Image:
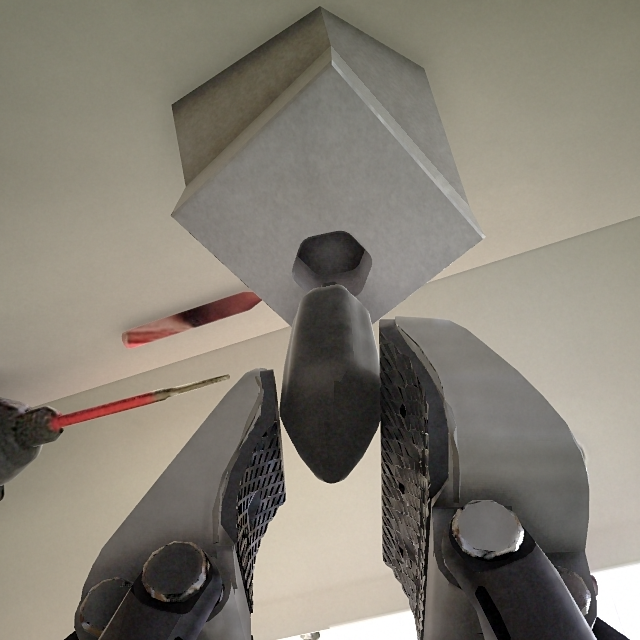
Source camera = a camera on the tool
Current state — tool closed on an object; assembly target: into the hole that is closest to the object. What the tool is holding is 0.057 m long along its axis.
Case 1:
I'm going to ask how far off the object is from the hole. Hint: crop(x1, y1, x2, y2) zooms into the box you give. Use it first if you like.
crop(200, 190, 530, 520)
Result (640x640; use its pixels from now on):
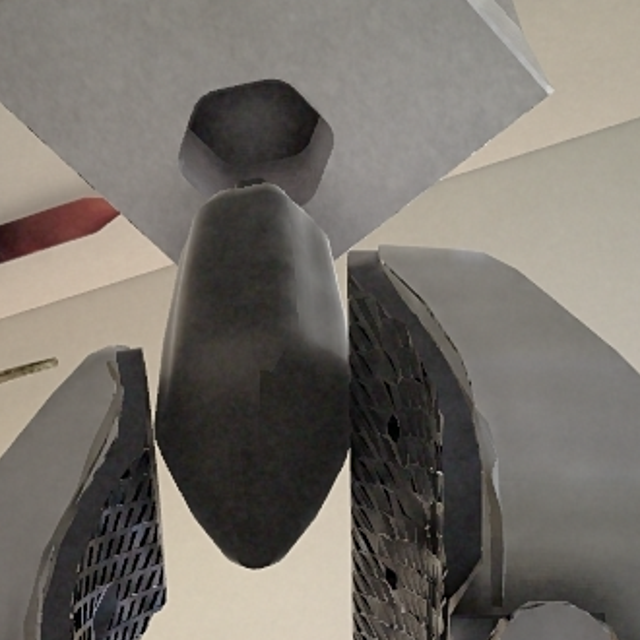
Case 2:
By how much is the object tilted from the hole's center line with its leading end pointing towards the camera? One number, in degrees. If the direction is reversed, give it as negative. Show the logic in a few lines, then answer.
If it were straight, the object would be seen about 27° from end-on
It's seen about 32° from end-on
Its tail end leans 32 - 27 = 5° away from the camera, so its leading end points towards the camera
Answer: 5
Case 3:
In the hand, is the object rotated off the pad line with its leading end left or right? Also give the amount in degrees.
Right, 1 deg
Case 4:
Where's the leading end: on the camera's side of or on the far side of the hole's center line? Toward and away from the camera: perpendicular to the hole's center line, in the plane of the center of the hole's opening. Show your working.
Leading end at (253, 197), hole at (255, 150)
Gap along the axis ≈ 6.6 mm
Pushed straight in, it lands at (253, 173)
Its miss has a component of 22.1 px away from the camera
Scale that way ≈ 7.37 px/mm
Offset = 22.1 / 7.37 = 3.0 mm
Answer: Far side
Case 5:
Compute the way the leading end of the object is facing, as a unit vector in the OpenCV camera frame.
[0.01, -0.57, 0.83]
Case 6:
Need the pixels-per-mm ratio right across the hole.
8.2
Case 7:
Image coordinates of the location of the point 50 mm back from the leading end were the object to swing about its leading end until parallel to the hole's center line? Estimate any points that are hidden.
(258, 458)
